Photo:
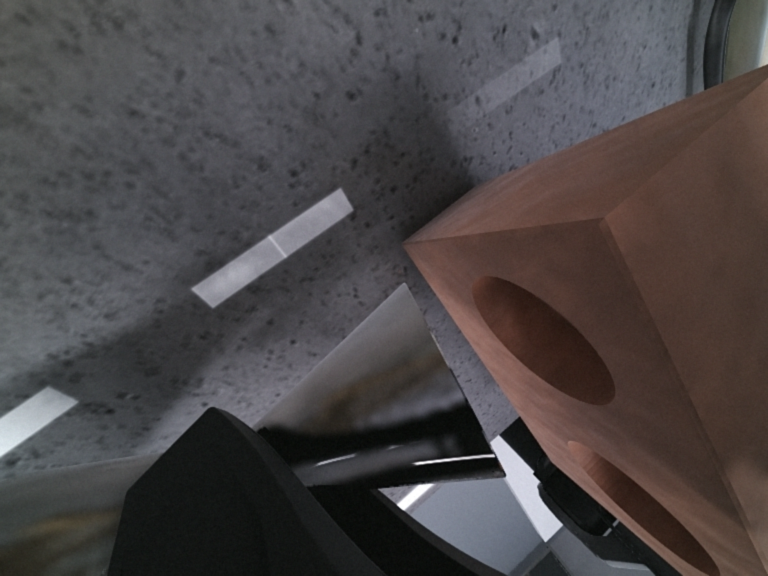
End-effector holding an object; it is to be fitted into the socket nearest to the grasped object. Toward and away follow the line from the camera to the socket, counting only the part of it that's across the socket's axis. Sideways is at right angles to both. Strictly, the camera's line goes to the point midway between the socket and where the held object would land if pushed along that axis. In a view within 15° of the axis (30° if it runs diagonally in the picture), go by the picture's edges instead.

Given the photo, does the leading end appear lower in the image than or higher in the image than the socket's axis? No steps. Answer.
Higher
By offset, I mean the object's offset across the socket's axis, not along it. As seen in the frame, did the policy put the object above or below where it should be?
Above
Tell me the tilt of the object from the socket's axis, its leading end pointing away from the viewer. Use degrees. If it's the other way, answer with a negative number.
-5.9
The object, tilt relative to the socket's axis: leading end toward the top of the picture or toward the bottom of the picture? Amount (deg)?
14.0 deg down
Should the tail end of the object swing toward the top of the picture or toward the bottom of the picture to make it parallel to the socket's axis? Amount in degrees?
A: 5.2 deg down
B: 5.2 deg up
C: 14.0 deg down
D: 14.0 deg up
C
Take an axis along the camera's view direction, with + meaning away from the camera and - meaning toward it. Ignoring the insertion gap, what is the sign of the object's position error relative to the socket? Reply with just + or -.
-
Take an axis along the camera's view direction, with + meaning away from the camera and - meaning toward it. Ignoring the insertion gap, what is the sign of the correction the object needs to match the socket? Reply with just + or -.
+
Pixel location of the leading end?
[449, 368]
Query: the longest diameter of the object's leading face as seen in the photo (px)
219
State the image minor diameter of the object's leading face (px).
3
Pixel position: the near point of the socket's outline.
[562, 315]
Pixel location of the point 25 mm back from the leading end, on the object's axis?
[347, 418]
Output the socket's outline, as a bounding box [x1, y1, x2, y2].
[471, 276, 614, 405]
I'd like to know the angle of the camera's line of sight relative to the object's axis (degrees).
89.6
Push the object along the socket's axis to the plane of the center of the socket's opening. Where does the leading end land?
[531, 297]
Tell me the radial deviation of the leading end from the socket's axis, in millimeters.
20.0
